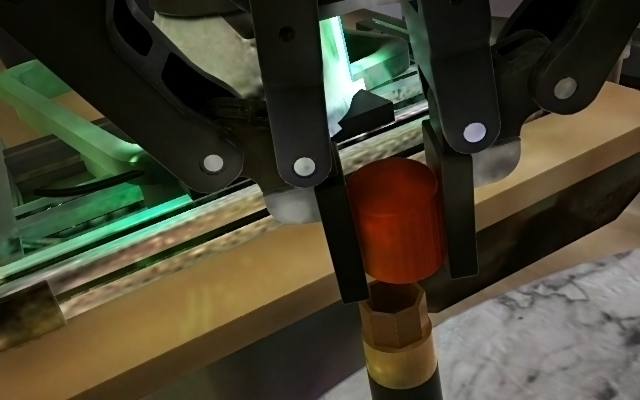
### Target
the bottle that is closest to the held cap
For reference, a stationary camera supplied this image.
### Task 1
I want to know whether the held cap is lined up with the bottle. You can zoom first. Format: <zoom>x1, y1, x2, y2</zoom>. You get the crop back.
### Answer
<zoom>330, 90, 640, 400</zoom>
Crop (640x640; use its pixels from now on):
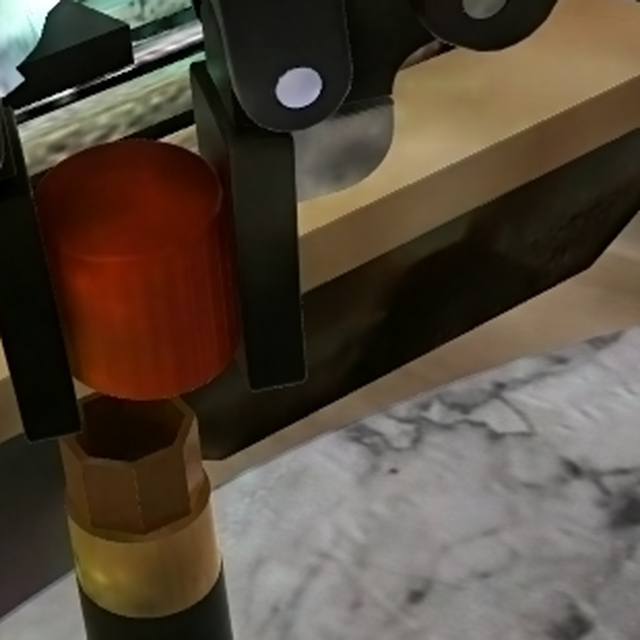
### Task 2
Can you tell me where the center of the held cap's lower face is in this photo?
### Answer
(145, 331)
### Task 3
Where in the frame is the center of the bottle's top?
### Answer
(125, 423)
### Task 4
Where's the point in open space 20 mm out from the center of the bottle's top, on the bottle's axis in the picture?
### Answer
(106, 302)
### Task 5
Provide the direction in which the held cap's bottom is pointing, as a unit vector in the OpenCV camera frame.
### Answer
[0.17, 0.75, 0.64]
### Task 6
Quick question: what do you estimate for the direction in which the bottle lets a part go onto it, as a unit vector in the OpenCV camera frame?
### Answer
[0.18, 0.85, 0.49]
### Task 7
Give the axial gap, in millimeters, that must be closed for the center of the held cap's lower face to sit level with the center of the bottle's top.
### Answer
18.6 mm
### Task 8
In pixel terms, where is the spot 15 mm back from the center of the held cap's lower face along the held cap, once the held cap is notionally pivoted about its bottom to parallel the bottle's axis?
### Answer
(130, 229)
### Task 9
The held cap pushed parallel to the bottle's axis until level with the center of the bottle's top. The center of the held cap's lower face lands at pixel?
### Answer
(161, 446)
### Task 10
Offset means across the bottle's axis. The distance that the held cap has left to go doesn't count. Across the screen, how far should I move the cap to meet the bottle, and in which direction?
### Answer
4.3 mm to the left
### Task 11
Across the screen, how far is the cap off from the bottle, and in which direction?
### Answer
4.3 mm to the right
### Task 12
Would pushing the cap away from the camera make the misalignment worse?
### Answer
No
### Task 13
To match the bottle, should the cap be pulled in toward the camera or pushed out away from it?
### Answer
Pushed out
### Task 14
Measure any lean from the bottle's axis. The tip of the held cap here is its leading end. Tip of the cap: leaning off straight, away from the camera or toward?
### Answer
Away
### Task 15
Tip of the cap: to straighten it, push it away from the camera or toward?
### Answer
Toward
